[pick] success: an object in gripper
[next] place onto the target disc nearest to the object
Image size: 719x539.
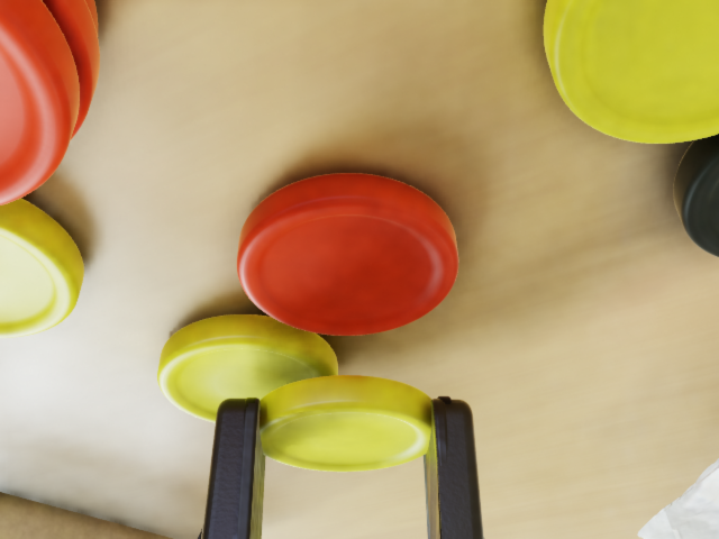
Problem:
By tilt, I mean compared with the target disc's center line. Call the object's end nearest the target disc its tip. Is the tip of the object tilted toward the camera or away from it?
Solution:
toward

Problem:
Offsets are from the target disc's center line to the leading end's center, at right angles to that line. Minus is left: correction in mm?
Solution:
-17.2 mm

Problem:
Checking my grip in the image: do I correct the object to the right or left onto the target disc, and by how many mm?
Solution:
Left, 17.2 mm

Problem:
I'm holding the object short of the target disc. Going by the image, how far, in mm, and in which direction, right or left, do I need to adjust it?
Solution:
17.2 mm, left
